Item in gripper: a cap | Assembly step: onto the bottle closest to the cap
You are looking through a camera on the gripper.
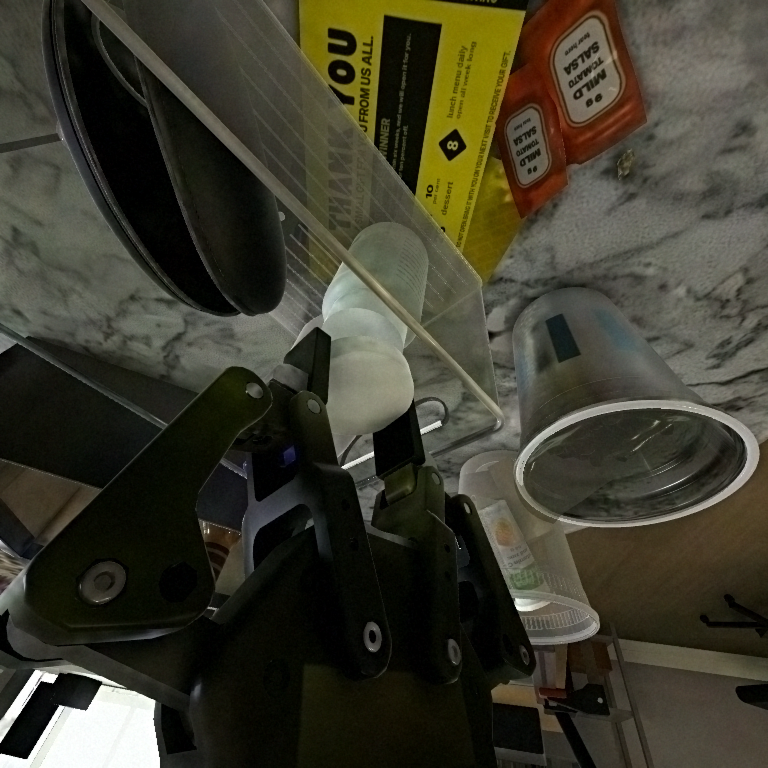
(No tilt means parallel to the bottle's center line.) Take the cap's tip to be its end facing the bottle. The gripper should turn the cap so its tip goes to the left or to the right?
So the tip goes to the right.

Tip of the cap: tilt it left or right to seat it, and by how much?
Right by 15°

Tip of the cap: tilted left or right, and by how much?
Left by 15°

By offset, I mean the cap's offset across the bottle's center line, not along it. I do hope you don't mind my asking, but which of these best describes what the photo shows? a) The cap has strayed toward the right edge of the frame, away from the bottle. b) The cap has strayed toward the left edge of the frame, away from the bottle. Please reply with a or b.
a

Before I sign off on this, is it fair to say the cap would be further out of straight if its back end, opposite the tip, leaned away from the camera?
No

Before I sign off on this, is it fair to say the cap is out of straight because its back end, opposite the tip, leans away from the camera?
No

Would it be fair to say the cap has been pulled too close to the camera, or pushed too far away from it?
pulled
